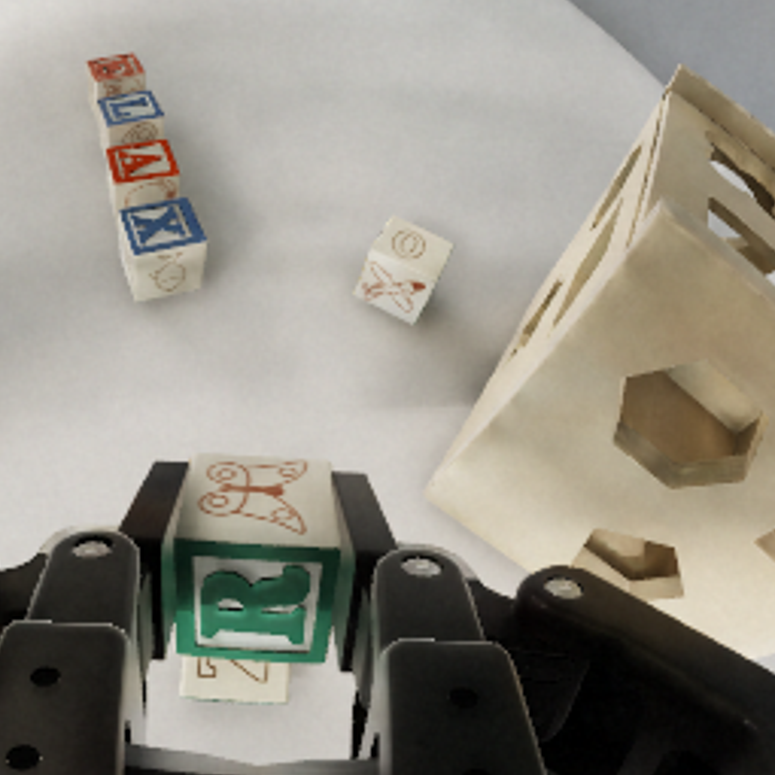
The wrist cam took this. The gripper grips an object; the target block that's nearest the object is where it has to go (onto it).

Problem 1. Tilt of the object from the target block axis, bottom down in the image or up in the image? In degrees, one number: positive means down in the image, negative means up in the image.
36

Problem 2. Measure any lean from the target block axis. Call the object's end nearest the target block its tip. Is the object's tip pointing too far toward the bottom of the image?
Yes

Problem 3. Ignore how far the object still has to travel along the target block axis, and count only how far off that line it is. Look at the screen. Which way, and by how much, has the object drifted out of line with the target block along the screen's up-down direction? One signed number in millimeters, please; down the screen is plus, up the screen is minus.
-4.0 mm

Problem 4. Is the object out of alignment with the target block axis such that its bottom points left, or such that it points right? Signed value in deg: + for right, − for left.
2

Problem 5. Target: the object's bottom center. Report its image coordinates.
(253,610)

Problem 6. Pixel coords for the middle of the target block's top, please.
(238,646)

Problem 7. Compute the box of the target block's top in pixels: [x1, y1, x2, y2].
[178, 587, 294, 704]

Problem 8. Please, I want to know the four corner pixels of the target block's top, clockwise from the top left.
(188,587), (294,595), (290,704), (178,697)

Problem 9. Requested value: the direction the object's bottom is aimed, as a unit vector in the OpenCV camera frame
[-0.03, 0.91, 0.41]

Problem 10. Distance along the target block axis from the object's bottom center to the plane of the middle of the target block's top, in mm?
Hard to tell when looking along the axis: probably 25 to 42 mm. A side view would help.
